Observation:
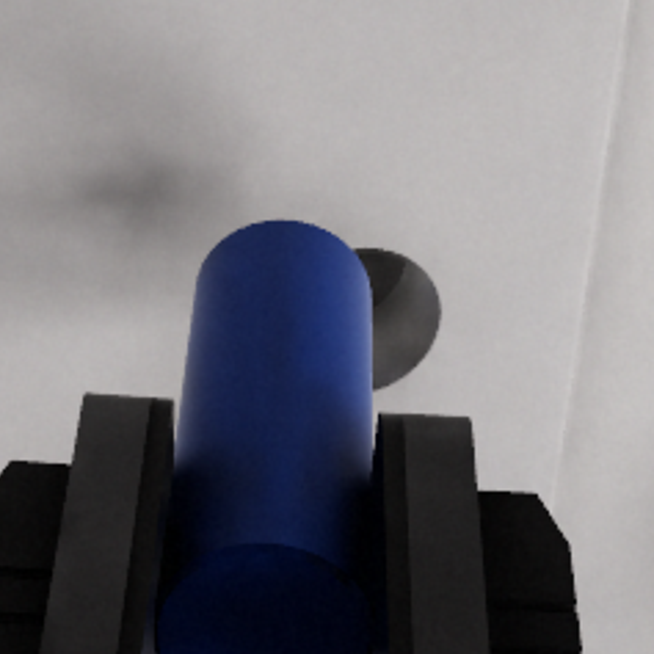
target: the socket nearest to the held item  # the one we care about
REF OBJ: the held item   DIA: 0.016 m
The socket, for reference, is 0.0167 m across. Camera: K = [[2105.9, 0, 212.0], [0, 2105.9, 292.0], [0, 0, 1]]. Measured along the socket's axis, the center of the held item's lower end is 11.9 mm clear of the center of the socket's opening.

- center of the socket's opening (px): (357, 323)
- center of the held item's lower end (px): (282, 294)
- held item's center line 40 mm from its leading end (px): (267, 561)
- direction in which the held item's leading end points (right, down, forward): [0.06, -0.50, 0.87]
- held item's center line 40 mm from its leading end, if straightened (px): (380, 562)
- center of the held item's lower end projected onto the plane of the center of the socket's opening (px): (260, 232)
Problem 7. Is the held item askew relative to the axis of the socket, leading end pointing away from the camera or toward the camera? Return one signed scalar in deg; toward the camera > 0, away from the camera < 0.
-4.7
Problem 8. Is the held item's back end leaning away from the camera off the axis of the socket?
no
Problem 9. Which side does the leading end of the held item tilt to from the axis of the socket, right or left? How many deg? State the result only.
right, 11.3°
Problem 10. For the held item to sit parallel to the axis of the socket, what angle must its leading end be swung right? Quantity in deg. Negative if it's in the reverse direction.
-11.3
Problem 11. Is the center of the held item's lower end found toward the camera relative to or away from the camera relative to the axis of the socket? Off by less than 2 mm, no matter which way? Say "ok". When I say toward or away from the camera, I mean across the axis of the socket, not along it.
toward
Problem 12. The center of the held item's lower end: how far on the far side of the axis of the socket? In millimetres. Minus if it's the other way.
-13.8
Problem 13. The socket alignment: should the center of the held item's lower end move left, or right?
right
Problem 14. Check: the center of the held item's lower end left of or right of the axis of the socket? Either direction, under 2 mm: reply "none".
left
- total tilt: 12.2°
